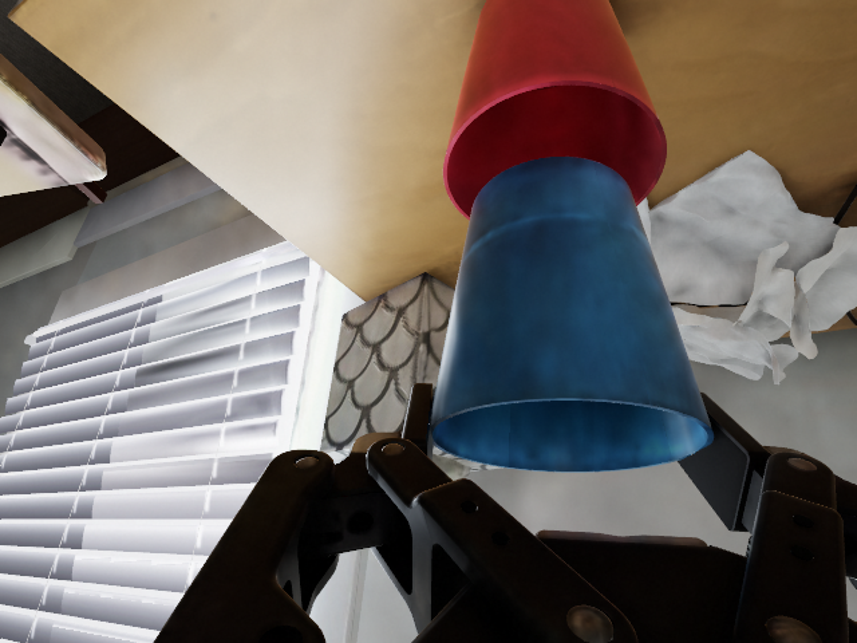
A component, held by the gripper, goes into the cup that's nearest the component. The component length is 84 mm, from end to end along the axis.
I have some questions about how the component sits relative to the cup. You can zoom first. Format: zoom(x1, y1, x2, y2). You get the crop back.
zoom(357, 0, 857, 500)
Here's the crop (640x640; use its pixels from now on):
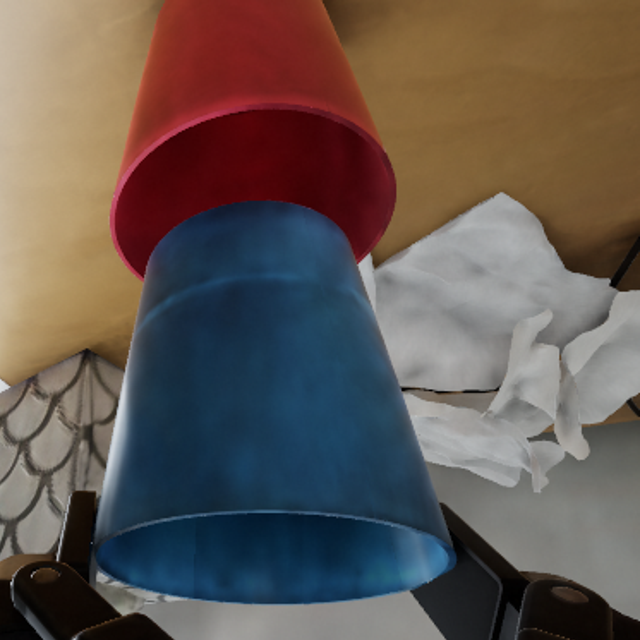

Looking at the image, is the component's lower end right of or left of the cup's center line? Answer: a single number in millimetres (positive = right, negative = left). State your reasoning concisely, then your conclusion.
Leading end at [245, 274], cup at [246, 225]
Gap along the axis ≈ 11.0 mm
Pushed straight in, it lands at [244, 244]
Its miss has a component of 3.5 px left
Scale that way ≈ 3.62 px/mm
Offset = 3.5 / 3.62 = 1.0 mm
Final answer: -1.0

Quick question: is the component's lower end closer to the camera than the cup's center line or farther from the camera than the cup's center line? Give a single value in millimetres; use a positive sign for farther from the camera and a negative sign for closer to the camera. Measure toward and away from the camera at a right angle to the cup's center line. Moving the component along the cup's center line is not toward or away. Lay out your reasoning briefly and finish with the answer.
Leading end at [245, 274], cup at [246, 225]
Gap along the axis ≈ 11.0 mm
Pushed straight in, it lands at [244, 244]
Its miss has a component of 19.4 px farther from the camera
Scale that way ≈ 2.45 px/mm
Offset = 19.4 / 2.45 = 7.9 mm
Final answer: +7.9
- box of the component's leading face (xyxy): [145, 198, 352, 332]
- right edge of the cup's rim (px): [389, 207]
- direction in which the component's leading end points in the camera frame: [0.07, -0.88, 0.47]
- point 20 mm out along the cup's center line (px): [249, 281]
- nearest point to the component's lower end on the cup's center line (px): [248, 255]
